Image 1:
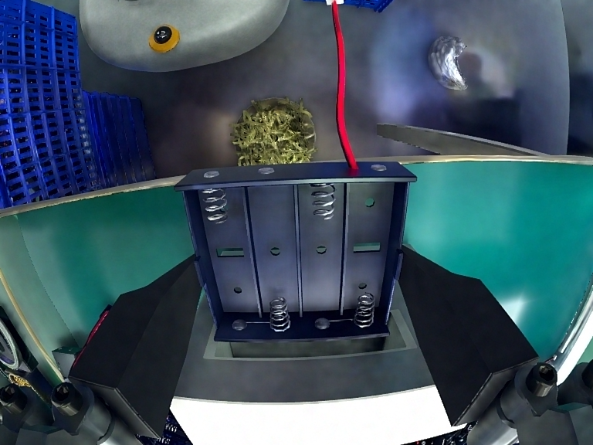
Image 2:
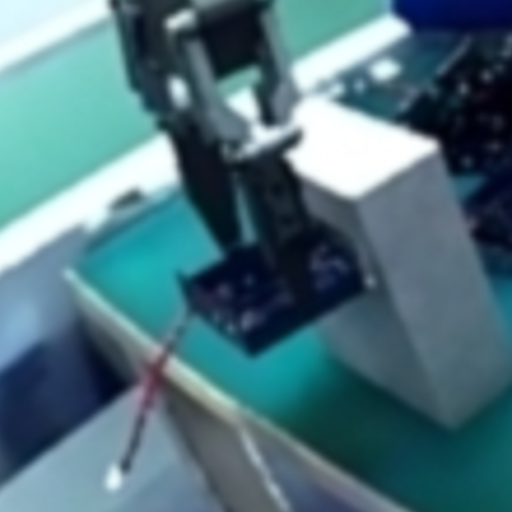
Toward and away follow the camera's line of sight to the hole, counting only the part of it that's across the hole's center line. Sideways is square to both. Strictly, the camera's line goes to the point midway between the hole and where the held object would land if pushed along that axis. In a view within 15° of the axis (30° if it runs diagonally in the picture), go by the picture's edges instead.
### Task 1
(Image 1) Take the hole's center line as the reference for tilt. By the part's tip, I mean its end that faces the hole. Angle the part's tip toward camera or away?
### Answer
toward
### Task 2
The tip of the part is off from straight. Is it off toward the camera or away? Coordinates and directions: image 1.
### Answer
away
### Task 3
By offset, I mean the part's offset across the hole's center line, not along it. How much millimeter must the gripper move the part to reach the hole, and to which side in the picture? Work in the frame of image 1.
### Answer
3.2 mm to the right
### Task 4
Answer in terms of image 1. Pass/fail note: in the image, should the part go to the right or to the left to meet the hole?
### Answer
To the right
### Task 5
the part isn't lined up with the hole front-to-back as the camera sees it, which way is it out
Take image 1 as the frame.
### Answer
back, away from the camera
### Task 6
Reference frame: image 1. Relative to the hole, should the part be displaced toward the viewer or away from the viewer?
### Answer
Toward the viewer
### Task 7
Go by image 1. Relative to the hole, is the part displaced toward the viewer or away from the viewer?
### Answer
Away from the viewer
